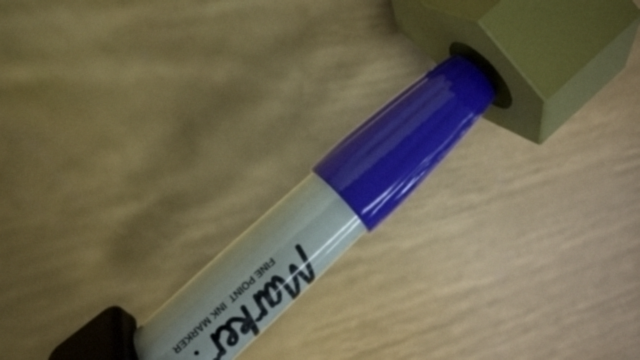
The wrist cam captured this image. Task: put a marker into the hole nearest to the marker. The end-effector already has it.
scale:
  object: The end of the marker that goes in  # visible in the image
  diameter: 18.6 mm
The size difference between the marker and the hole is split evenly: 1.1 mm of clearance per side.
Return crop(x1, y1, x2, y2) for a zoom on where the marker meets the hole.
crop(270, 0, 580, 310)
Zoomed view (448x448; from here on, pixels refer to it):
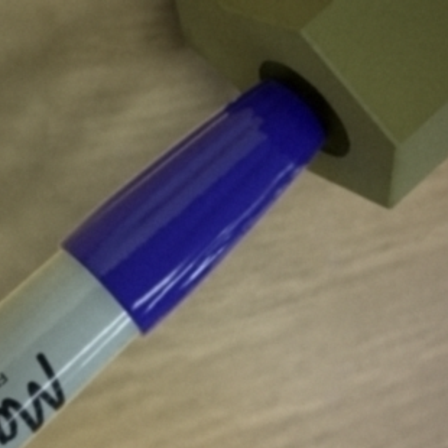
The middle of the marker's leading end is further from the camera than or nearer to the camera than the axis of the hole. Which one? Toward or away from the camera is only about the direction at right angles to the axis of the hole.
further
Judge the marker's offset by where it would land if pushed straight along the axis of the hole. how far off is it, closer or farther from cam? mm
farther, 3.3 mm
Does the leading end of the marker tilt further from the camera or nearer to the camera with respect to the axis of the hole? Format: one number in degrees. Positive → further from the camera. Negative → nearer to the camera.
1
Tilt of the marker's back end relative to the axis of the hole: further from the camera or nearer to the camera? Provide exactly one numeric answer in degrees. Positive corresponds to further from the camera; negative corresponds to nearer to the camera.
-1
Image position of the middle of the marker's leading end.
(291, 114)
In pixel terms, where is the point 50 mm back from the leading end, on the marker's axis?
(75, 313)
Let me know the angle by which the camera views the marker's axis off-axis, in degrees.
69°
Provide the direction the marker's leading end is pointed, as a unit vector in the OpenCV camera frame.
[0.73, -0.67, 0.10]
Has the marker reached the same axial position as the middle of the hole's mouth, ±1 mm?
yes
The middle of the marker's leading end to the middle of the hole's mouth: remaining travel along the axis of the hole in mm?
0.8 mm
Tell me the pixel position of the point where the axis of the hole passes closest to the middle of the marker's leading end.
(299, 112)
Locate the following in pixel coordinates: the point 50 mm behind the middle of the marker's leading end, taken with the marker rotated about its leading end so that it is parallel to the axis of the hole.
(72, 311)
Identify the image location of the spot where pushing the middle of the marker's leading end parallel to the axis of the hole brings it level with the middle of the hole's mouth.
(295, 110)
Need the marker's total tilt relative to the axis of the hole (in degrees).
2°
